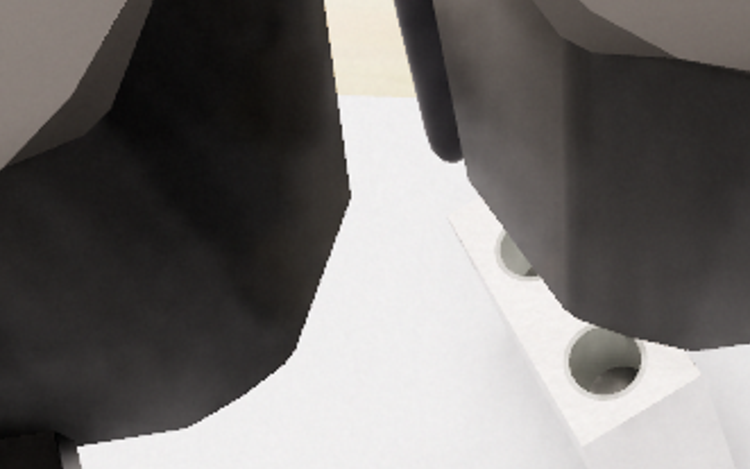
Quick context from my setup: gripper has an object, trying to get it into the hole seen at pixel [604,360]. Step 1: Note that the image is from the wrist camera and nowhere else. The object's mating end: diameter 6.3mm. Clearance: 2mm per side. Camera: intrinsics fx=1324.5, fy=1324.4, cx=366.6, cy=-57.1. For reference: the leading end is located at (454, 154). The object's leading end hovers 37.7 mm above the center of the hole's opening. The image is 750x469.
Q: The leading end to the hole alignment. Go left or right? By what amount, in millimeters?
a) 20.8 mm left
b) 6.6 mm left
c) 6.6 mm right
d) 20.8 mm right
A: c

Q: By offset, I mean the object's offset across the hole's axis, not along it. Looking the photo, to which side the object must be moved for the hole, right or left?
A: Right
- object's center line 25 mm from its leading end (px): (428, 31)
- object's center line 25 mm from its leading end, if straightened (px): (394, 35)
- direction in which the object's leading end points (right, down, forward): [0.16, 0.69, 0.70]
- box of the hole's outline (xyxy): [568, 326, 641, 394]
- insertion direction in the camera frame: [0.32, 0.67, 0.67]

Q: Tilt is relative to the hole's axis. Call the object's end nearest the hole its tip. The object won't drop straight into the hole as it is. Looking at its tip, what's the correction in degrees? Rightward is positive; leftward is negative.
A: +9°

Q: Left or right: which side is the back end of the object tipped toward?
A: Right

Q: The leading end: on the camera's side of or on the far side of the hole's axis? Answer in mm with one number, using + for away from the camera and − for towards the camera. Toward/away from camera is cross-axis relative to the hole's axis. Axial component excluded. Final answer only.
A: 14.8

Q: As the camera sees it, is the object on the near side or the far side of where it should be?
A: the far side
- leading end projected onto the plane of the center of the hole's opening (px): (524, 295)

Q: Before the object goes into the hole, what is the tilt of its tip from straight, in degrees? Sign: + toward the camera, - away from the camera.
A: -3°

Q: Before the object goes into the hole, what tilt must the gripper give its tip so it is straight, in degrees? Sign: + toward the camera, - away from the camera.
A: +3°
